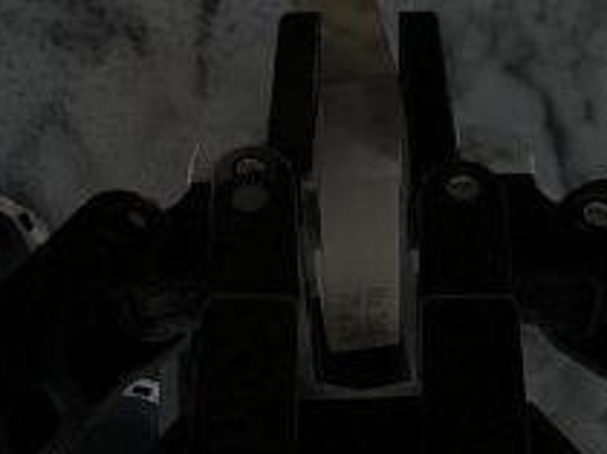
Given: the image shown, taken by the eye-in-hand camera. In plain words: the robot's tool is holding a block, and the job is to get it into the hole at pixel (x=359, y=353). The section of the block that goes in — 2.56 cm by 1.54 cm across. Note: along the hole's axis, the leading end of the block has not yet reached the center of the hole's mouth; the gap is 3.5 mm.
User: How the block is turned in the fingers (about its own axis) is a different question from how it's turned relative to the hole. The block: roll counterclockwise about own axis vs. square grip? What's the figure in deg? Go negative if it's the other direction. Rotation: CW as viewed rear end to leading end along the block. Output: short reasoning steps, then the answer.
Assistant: Across its leading end, its midline runs from (321, 308) to (390, 298)
Square in the fingers, that would run from (321, 304) to (390, 301)
So it's rolled about 8° counterclockwise
Answer: 8
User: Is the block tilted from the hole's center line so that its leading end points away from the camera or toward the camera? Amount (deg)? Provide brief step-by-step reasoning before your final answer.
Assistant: Leading end at (356, 303)
50 mm back along its center line: (340, 141)
If it were straight, that would be at (342, 145)
The difference has a component of 4.1 px away from the camera
At about 3.95 px/mm, that's 4.1 / 3.95 = 1.0 mm
Its rear end leans asin(1.0 / 50) = 1° that way, so its leading end points toward the camera
Answer: 1 deg toward
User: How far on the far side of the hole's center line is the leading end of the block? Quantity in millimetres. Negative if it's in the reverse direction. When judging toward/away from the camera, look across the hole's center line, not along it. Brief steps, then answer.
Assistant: Leading end at (356, 303), hole at (359, 353)
Gap along the axis ≈ 3.5 mm
Pushed straight in, it lands at (356, 312)
Its miss has a component of 40.8 px away from the camera
Scale that way ≈ 3.81 px/mm
Offset = 40.8 / 3.81 = 10.7 mm
Answer: 10.7
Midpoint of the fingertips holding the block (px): (358, 53)
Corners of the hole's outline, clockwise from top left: (315, 307), (389, 298), (406, 400), (326, 410)
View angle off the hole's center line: 32 deg
